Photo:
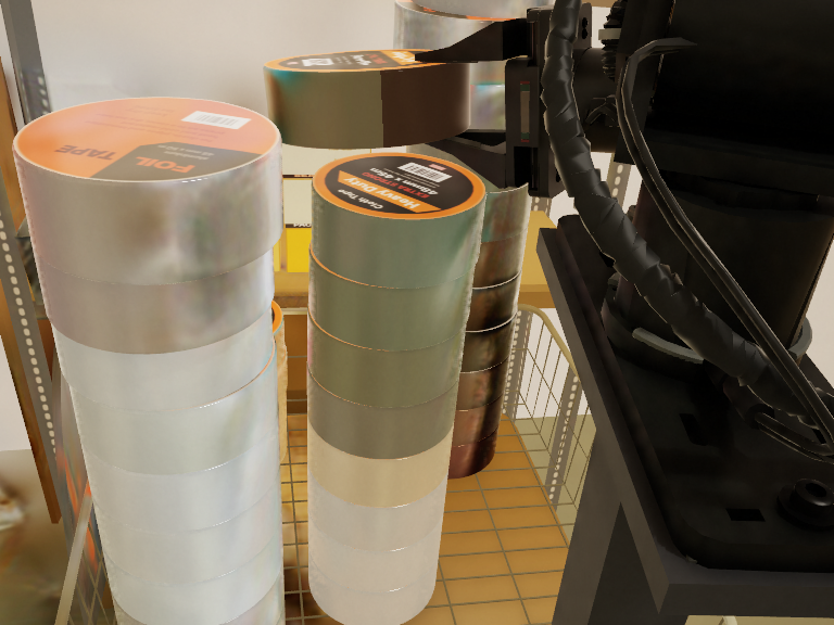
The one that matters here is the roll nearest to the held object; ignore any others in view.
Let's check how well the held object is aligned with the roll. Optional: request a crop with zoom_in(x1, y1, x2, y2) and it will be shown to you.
zoom_in(150, 0, 530, 380)
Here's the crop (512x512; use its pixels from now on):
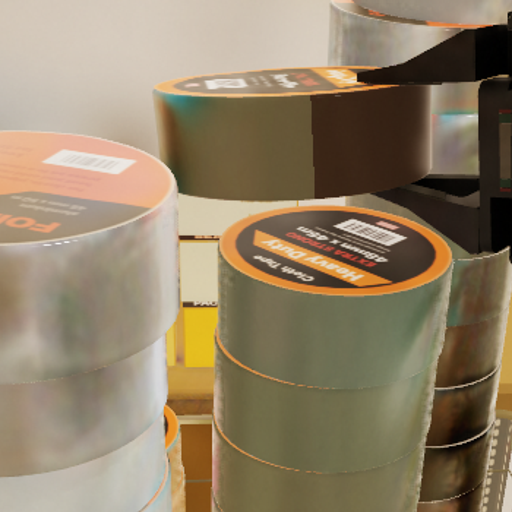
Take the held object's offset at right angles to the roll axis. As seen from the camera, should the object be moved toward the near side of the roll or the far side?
far
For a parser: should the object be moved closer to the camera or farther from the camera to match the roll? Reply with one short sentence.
It should be moved farther from the camera.
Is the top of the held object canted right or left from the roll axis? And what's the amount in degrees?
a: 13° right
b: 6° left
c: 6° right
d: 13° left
b
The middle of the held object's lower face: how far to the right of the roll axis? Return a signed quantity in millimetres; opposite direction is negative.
-21.5
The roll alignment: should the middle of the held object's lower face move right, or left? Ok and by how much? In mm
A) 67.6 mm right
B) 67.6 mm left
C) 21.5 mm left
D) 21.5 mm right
D
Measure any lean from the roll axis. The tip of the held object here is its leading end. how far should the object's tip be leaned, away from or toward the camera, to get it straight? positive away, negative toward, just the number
+8°
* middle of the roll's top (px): (336, 246)
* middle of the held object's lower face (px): (297, 174)
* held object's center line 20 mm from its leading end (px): (295, 133)
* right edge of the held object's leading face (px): (431, 169)
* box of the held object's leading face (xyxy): [161, 152, 431, 202]
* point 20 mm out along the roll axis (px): (338, 210)
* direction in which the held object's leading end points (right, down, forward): [0.03, 0.92, 0.40]
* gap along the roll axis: 43.5 mm
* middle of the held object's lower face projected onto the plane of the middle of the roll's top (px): (294, 256)
